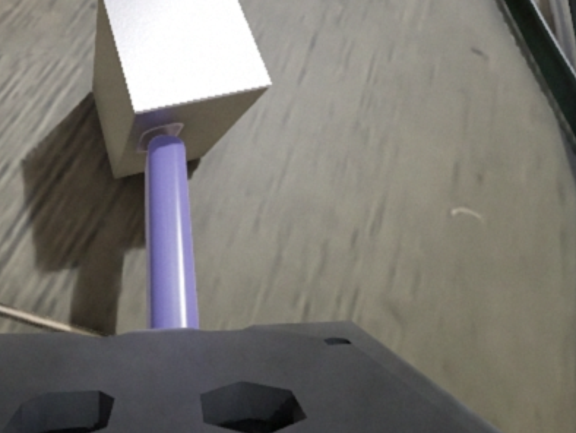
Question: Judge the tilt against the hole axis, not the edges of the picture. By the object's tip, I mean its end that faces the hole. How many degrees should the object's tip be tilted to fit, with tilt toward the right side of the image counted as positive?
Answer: -12°

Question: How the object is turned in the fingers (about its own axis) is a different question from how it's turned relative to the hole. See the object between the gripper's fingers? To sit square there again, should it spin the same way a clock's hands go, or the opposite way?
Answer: It should spin the opposite way to a clock's hands, by 7°.

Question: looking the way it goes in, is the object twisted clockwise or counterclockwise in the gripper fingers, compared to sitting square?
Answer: clockwise

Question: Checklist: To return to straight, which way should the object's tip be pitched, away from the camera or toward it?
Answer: The tip should be pitched 18° toward the camera.

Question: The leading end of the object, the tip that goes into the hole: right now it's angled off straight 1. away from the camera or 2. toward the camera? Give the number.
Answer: 1

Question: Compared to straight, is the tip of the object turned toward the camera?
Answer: No
